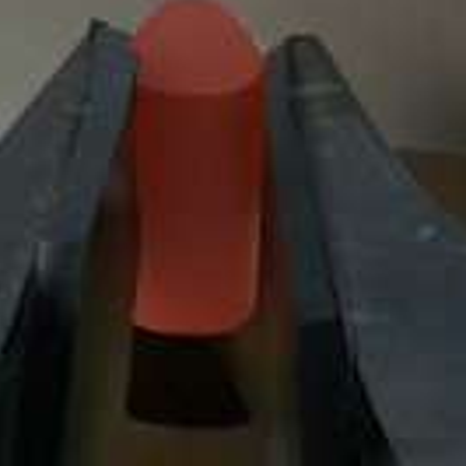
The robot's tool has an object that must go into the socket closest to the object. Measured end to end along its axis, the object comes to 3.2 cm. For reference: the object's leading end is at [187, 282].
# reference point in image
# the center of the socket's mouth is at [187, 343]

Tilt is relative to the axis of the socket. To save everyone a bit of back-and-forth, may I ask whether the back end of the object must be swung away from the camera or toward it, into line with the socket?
Toward
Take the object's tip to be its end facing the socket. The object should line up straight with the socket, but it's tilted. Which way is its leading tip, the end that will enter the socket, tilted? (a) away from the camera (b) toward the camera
b
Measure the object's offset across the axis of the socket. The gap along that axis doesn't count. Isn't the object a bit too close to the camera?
No
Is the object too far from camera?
Yes
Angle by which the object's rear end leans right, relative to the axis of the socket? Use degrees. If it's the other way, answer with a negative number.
-7
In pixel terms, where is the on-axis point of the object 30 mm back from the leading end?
[192, 65]
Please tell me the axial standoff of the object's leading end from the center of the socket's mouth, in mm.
6 mm
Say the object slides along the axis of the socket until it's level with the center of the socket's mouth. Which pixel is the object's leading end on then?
[181, 310]
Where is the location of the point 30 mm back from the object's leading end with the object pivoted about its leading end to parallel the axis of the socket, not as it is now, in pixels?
[224, 125]
